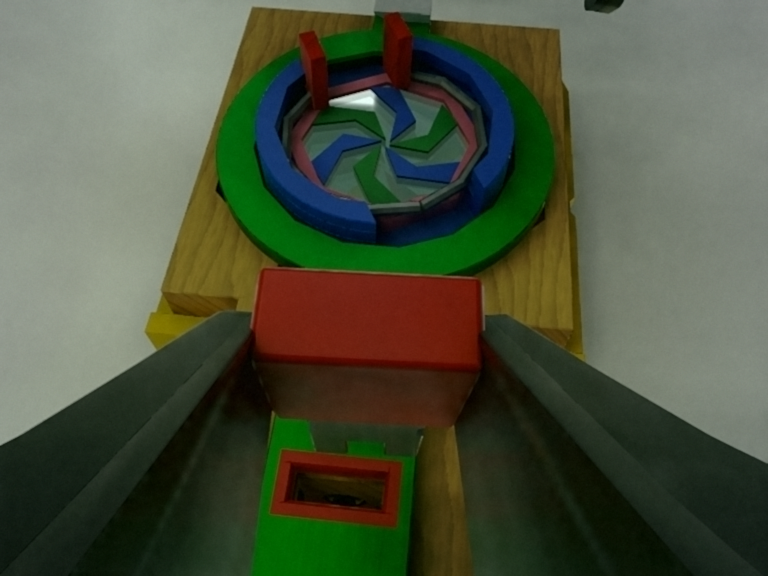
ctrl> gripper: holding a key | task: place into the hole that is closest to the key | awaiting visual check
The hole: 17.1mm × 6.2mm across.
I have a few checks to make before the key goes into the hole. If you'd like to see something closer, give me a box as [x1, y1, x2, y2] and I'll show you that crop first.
[190, 200, 520, 530]
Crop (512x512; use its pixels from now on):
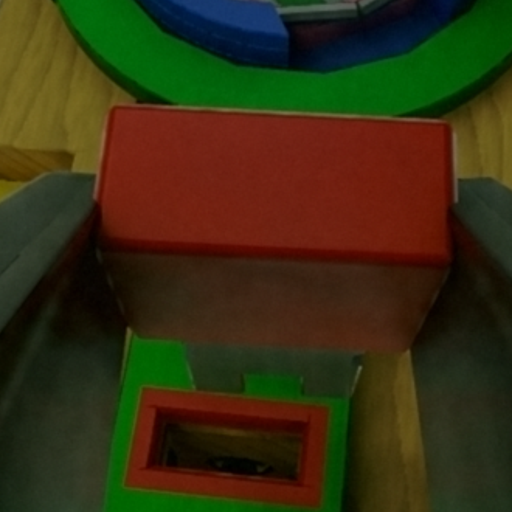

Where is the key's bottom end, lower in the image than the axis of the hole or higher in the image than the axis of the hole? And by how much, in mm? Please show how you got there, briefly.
Leading end at (273, 379), hole at (228, 445)
Gap along the axis ≈ 16.3 mm
Pushed straight in, it lands at (276, 421)
Its miss has a component of 24.1 px toward the top of the picture
Scale that way ≈ 8.5 px/mm
Offset = 24.1 / 8.5 = 2.8 mm
=> 2.8 mm higher

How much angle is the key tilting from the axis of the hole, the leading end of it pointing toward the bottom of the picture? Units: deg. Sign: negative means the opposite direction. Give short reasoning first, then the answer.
Leading end at (273, 379)
50 mm back along its center line: (277, 191)
If it were straight, that would be at (260, 138)
The difference has a component of 52.3 px toward the bottom of the picture
At about 13.91 px/mm, that's 52.3 / 13.91 = 3.8 mm
Its top leans asin(3.8 / 50) = 4° that way, so its leading end points toward the top of the picture
=> -4

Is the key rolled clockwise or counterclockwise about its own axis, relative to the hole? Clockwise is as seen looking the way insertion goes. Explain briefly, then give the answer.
Across its leading end, its midline runs from (205, 376) to (341, 383)
Matched to the hole, that would run from (206, 372) to (341, 387)
So it's rolled about 3° counterclockwise
=> counterclockwise

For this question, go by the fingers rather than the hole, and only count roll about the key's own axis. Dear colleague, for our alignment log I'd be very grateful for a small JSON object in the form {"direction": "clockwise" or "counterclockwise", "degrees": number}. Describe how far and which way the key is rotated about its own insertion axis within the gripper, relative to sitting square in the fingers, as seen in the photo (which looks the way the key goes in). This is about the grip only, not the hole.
{"direction": "clockwise", "degrees": 2}

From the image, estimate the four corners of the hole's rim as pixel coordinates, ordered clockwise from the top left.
(160, 410), (305, 425), (299, 482), (150, 466)

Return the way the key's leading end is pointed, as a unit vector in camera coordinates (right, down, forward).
[-0.03, 0.44, 0.90]

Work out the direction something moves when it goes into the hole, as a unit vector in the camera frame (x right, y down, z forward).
[-0.01, 0.51, 0.86]
